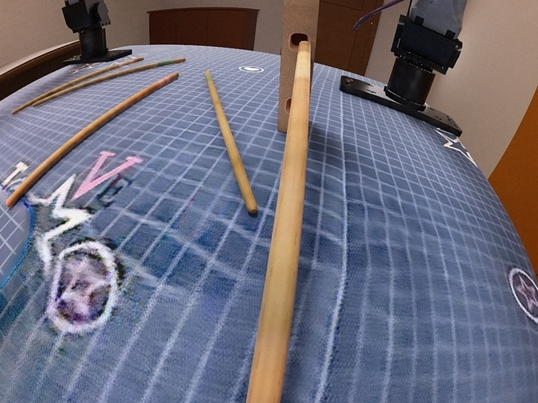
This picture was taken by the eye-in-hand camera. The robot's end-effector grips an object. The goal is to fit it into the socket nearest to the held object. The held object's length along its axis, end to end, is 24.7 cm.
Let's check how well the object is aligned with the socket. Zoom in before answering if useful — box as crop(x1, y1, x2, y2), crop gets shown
crop(250, 0, 350, 100)
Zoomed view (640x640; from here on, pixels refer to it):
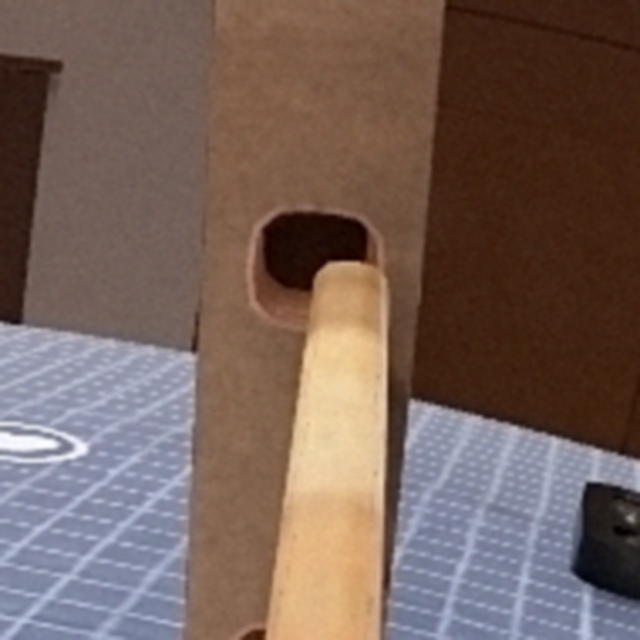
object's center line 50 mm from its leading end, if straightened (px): (366, 368)
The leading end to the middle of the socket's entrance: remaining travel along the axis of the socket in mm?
Unclear when looking along the axis: probably 12 to 30 mm. A look from the side would settle it.
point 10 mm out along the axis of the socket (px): (315, 279)
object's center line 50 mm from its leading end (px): (333, 516)
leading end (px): (350, 286)
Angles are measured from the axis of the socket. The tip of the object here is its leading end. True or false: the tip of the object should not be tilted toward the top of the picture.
True
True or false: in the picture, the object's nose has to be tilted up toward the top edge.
False
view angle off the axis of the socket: 6°
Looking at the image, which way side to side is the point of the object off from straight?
Right
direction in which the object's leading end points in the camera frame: [0.14, -0.82, 0.55]
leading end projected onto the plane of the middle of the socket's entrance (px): (347, 270)
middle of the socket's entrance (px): (315, 269)
